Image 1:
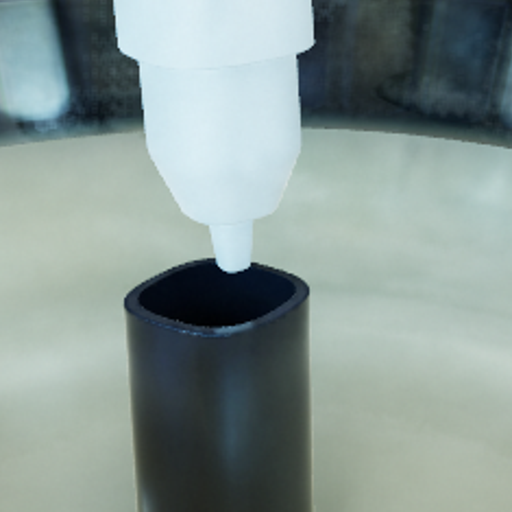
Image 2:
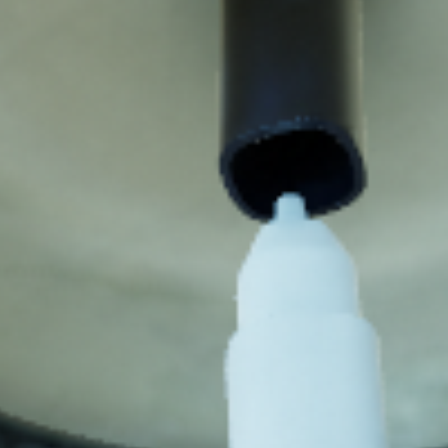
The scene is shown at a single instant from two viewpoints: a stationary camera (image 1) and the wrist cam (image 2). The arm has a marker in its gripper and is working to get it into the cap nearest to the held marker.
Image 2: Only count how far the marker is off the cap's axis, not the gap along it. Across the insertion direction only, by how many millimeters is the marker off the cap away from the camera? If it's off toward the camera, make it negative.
+1.9 mm

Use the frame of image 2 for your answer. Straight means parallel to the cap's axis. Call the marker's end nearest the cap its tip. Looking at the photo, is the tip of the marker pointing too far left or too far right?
It's pointing too far left.
